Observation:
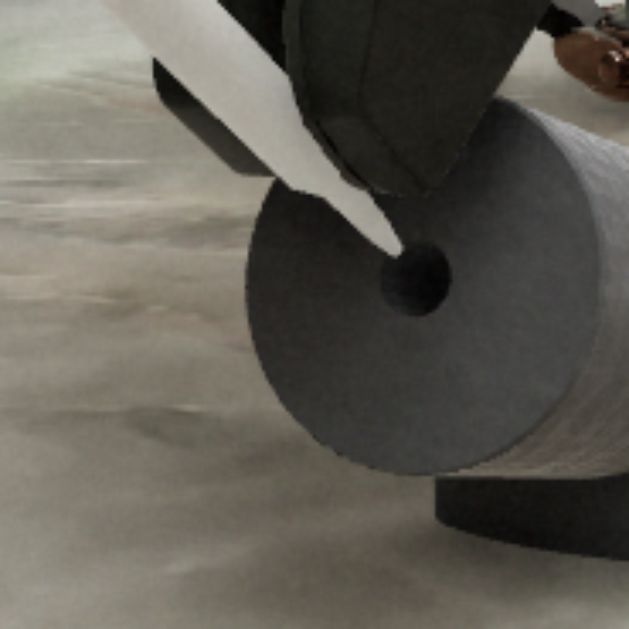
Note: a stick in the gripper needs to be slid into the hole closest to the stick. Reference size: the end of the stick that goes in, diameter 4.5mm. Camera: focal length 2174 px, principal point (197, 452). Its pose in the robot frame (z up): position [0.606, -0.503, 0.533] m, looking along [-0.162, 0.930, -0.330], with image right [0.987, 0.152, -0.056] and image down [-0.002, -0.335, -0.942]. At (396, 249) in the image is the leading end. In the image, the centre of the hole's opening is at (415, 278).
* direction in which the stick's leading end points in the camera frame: [0.44, 0.29, 0.85]

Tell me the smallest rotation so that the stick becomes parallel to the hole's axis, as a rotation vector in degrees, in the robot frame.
[15, -6, 0]
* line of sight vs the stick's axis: 31°

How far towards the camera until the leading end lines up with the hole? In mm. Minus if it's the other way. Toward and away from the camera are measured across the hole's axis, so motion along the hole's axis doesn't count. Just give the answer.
0.5
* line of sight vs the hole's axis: 25°
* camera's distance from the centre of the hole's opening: 15.0 cm

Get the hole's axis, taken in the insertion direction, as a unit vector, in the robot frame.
[0.35, 0.88, -0.33]

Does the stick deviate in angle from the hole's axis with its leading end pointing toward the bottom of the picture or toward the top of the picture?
down
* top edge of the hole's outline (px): (423, 239)

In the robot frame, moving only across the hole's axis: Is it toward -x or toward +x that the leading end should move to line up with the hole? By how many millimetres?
0.0 mm
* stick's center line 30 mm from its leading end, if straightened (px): (168, 198)
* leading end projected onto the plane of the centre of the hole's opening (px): (414, 253)

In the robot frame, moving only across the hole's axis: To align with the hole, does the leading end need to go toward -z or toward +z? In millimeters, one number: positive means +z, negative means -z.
-1.6
